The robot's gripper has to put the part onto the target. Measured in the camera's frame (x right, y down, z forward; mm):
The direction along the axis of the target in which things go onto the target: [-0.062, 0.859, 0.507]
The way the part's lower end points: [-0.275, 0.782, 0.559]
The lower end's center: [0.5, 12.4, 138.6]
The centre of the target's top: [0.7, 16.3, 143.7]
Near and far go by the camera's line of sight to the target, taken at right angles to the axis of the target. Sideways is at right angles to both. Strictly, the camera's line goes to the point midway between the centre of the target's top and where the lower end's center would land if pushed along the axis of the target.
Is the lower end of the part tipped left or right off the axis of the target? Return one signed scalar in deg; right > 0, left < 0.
-12.6
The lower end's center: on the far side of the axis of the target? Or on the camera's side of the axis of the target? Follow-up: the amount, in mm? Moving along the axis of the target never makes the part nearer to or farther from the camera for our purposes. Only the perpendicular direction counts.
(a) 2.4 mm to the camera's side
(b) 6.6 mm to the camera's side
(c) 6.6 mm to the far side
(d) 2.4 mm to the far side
a
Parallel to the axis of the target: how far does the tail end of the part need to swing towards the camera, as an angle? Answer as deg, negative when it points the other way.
-4.3
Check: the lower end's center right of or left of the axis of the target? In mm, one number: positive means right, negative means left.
-0.4
